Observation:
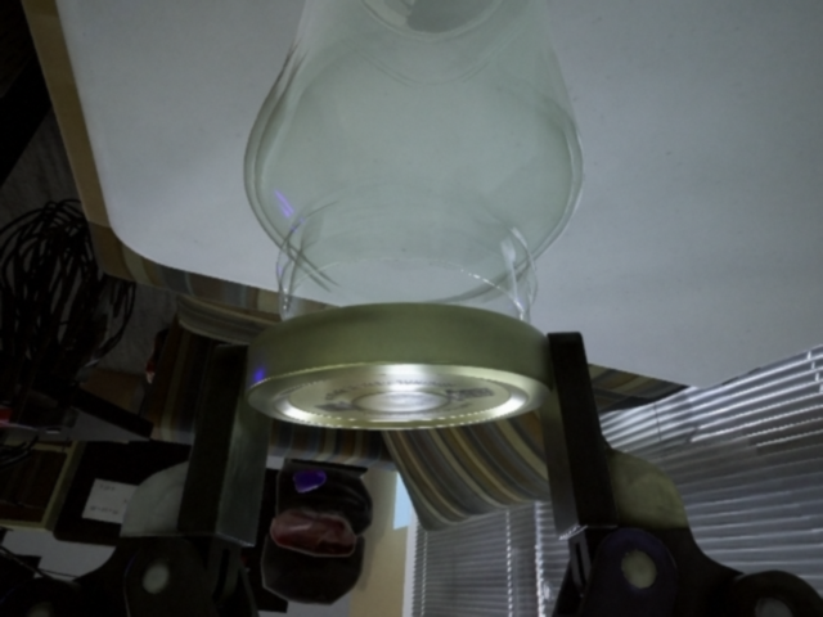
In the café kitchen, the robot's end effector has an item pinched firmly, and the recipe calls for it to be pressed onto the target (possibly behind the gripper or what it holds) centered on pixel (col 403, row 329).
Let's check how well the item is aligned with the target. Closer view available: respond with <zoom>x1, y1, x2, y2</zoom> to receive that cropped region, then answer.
<zoom>180, 100, 670, 590</zoom>
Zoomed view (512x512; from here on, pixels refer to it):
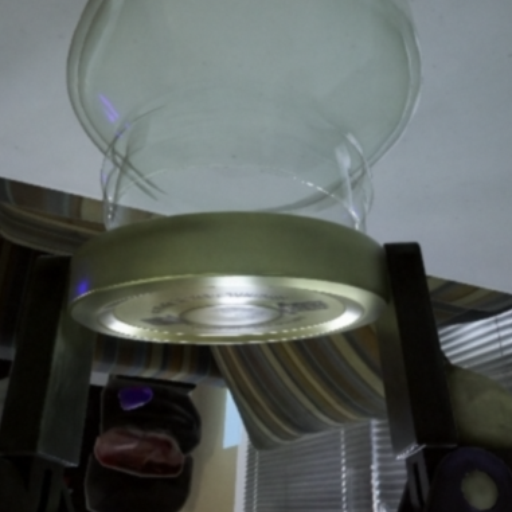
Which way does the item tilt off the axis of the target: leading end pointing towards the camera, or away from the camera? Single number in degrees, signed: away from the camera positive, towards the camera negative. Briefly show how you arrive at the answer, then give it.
If it were straight, the item would be seen about 66° from end-on
It's seen about 73° from end-on
Its back end leans 73 - 66 = 7° away from the camera, so its leading end points towards the camera
=> -7
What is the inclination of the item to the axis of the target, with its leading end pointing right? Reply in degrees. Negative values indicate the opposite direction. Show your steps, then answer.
Leading end at (229, 270)
10 mm back along its center line: (230, 315)
If it were straight, that would be at (226, 314)
The difference has a component of 4.3 px right
At about 4.8 px/mm, that's 4.3 / 4.8 = 0.9 mm
Its back end leans asin(0.9 / 10) = 5° that way, so its leading end points left
=> -5
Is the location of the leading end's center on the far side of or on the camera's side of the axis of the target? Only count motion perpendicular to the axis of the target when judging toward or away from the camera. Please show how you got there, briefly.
Leading end at (229, 270), target at (233, 239)
Gap along the axis ≈ 6.2 mm
Pushed straight on, it lands at (231, 244)
Its miss has a component of 5.5 px away from the camera
Scale that way ≈ 2.09 px/mm
Offset = 5.5 / 2.09 = 2.6 mm
=> far side
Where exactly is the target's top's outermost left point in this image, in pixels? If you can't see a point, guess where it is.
(101, 229)
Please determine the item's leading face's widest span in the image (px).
312
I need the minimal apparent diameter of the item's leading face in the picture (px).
95
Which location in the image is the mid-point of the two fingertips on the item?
(229, 243)
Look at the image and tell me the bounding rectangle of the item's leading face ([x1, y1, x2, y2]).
[72, 210, 384, 305]
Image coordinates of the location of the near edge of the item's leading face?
(236, 209)
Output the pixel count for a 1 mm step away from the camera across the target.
2.1
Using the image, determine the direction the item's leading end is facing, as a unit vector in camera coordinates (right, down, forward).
[-0.02, -0.92, 0.38]
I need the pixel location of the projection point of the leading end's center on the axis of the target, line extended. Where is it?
(231, 264)
